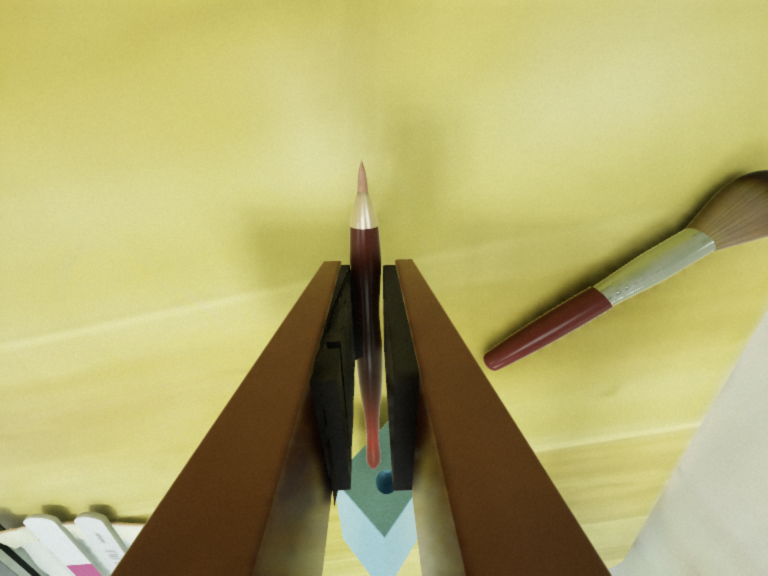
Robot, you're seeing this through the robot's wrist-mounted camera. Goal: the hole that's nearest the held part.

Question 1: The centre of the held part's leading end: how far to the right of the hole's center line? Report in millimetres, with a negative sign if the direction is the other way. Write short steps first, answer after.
Leading end at (374, 468), hole at (386, 481)
Gap along the axis ≈ 18.7 mm
Pushed straight in, it lands at (374, 493)
Its miss has a component of 11.8 px to the left
Scale that way ≈ 2.28 px/mm
Offset = 11.8 / 2.28 = 5.2 mm
So: -5.2
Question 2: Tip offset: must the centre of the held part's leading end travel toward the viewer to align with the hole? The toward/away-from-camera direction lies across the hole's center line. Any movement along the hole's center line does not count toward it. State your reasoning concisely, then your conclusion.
Leading end at (374, 468), hole at (386, 481)
Gap along the axis ≈ 18.7 mm
Pushed straight in, it lands at (374, 493)
Its miss has a component of 11.0 px toward the viewer
Scale that way ≈ 2.59 px/mm
Offset = 11.0 / 2.59 = 4.2 mm
So: No
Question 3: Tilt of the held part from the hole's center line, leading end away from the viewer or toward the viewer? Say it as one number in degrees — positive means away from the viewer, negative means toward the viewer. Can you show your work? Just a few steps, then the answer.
Leading end at (374, 468)
50 mm back along its center line: (370, 378)
If it were straight, that would be at (370, 377)
The difference has a component of 1.7 px toward the viewer
At about 2.49 px/mm, that's 1.7 / 2.49 = 0.7 mm
Its tail end leans asin(0.7 / 50) = 1° that way, so its leading end points away from the viewer
So: 1
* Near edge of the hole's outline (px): (387, 494)
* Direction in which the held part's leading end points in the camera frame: [0.01, 0.88, 0.48]
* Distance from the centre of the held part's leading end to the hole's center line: 6.7 mm
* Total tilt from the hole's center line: 1°
